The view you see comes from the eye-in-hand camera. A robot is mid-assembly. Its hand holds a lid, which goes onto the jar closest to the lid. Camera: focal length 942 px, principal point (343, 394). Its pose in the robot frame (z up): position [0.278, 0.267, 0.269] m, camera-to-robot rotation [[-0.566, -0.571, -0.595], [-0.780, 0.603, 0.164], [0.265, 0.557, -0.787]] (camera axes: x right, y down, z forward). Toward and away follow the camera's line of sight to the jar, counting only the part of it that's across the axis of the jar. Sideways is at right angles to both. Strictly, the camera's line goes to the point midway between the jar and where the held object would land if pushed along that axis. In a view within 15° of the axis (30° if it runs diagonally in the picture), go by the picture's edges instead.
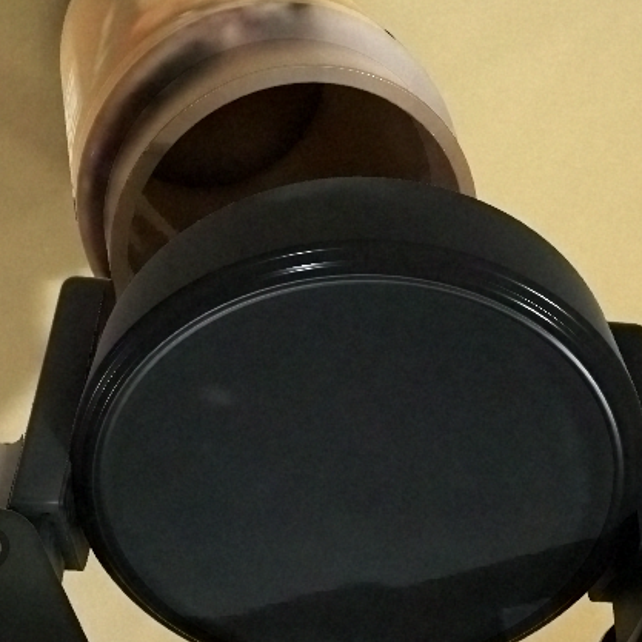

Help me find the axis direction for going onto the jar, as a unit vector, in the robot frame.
[0.00, 0.00, -1.00]

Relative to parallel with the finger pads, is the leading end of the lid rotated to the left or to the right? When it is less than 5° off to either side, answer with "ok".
ok

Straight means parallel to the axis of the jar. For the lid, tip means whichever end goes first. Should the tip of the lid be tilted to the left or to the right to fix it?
The tip should be tilted to the left.

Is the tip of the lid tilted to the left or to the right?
The tip is tilted to the right.

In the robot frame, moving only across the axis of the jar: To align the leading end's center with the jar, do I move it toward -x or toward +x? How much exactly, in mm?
3 mm +x

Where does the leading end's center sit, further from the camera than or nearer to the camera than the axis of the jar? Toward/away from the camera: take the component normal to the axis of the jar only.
further

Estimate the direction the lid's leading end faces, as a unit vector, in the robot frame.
[-0.14, -0.21, -0.97]

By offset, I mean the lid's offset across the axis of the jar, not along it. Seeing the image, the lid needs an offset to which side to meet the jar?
The right

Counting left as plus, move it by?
-4 mm

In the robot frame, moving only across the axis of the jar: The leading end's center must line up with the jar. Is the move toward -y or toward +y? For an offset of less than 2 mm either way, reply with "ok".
-y
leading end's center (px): (355, 421)
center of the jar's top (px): (302, 255)
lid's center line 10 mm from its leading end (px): (357, 466)
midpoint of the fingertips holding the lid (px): (356, 294)
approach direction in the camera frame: [-0.26, -0.56, 0.79]
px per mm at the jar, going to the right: 5.7
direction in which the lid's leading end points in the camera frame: [-0.01, -0.58, 0.81]
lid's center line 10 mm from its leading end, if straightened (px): (376, 464)
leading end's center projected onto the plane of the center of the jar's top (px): (290, 282)
